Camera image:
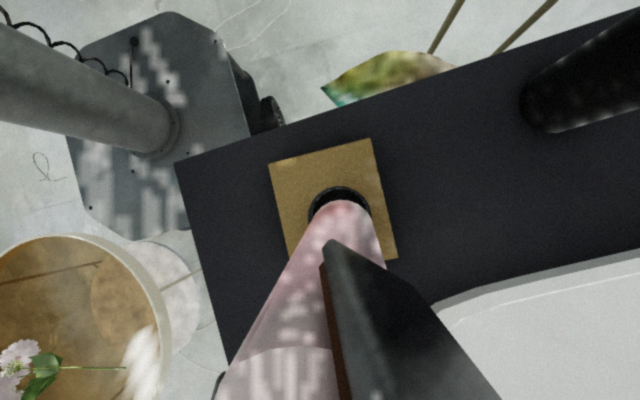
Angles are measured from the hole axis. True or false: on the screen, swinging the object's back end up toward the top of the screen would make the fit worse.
False

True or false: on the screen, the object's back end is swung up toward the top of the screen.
False

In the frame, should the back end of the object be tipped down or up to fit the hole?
up

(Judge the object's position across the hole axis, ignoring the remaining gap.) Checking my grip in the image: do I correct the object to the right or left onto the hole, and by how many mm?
Left, 2.0 mm

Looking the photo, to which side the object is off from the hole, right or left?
Right

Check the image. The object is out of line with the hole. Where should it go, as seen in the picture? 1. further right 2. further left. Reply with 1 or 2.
2

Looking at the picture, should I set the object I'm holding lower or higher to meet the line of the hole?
higher

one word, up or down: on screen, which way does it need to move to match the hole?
up
